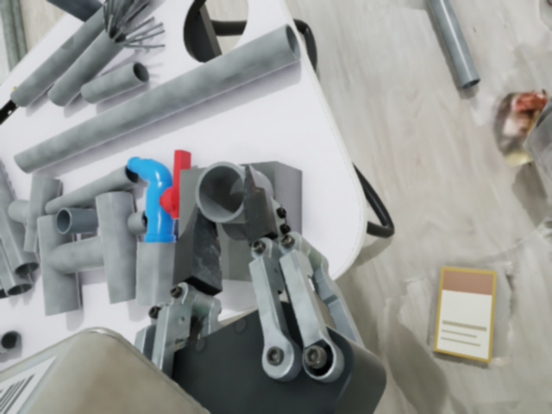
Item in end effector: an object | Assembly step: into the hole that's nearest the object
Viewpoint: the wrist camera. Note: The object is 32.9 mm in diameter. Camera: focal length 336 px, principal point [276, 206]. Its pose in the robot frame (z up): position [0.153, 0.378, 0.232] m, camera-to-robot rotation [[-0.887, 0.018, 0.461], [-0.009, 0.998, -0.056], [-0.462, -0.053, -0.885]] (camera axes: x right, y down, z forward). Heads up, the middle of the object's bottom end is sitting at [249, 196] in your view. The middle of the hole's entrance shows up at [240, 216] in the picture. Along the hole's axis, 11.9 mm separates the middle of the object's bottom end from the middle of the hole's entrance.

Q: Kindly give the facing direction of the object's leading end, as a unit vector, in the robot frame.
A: [0.08, -0.01, -1.00]

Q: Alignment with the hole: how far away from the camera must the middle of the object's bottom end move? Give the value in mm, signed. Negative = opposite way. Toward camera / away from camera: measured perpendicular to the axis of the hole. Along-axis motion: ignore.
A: +13

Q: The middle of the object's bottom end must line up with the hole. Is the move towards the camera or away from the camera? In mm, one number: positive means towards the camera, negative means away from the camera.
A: -13

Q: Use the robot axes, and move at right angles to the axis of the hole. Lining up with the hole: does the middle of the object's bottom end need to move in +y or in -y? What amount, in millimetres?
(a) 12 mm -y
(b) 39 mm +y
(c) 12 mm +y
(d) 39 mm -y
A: c

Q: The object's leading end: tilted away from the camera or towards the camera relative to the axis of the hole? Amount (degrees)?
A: 4.7 degrees away

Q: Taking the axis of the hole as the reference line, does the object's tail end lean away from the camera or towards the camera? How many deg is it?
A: 4.7 degrees towards

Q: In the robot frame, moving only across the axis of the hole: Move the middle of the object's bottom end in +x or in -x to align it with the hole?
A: +x

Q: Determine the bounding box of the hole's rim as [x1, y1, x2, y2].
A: [220, 191, 262, 241]

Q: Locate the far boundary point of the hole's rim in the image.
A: [220, 213]

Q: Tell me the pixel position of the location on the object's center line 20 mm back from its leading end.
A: [233, 194]

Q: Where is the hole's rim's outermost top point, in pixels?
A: [243, 191]

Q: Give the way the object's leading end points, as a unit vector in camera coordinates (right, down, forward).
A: [0.39, 0.05, 0.92]

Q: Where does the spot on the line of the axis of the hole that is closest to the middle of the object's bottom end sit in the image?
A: [230, 215]

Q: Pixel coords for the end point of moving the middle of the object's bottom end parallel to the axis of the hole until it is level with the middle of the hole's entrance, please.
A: [259, 198]

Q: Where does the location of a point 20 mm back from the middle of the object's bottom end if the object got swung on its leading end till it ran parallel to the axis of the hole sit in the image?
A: [230, 193]
